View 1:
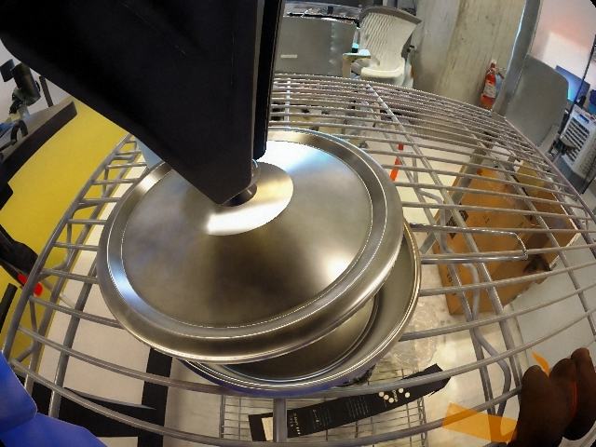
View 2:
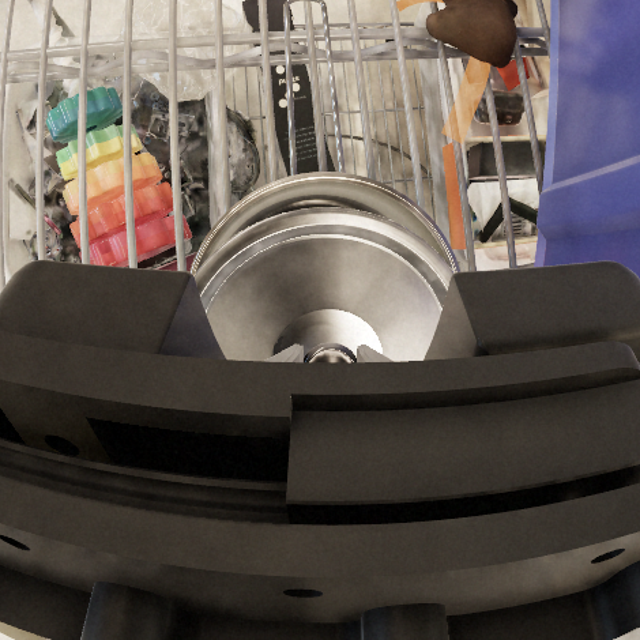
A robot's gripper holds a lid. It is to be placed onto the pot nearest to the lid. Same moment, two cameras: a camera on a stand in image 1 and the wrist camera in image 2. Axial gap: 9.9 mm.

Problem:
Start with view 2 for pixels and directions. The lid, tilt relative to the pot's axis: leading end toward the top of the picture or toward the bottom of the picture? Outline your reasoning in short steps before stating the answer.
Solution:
Leading end at (325, 358)
10 mm back along its center line: (329, 368)
If it were straight, that would be at (330, 364)
The difference has a component of 3.4 px toward the bottom of the picture
At about 3.1 px/mm, that's 3.4 / 3.1 = 1.1 mm
Its back end leans asin(1.1 / 10) = 6° that way, so its leading end points toward the top of the picture
So: up
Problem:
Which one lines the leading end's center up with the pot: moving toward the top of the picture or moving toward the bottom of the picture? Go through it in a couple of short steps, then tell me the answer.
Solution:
Leading end at (325, 358), pot at (330, 314)
Gap along the axis ≈ 9.9 mm
Pushed straight on, it lands at (321, 352)
Its miss has a component of 37.5 px toward the bottom of the picture
Scale that way ≈ 2.83 px/mm
Offset = 37.5 / 2.83 = 13.3 mm
So: up
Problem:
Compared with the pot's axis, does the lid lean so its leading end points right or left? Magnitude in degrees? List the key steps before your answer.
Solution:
Leading end at (325, 358)
10 mm back along its center line: (329, 368)
If it were straight, that would be at (330, 364)
The difference has a component of 1.0 px left
At about 3.27 px/mm, that's 1.0 / 3.27 = 0.3 mm
Its back end leans asin(0.3 / 10) = 2° that way, so its leading end points right
So: right, 2 degrees
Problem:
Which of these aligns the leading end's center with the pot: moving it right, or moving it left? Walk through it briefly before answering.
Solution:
Leading end at (325, 358), pot at (330, 314)
Gap along the axis ≈ 9.9 mm
Pushed straight on, it lands at (321, 352)
Its miss has a component of 8.8 px left
Scale that way ≈ 2.92 px/mm
Offset = 8.8 / 2.92 = 3.0 mm
So: right
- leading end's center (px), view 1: (238, 203)
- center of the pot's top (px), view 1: (278, 234)
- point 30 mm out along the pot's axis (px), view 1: (278, 157)
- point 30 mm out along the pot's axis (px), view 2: (346, 327)
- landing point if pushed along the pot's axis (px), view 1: (241, 224)
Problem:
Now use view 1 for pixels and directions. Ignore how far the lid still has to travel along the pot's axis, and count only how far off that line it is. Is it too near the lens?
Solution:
No
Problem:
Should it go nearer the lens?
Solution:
Yes
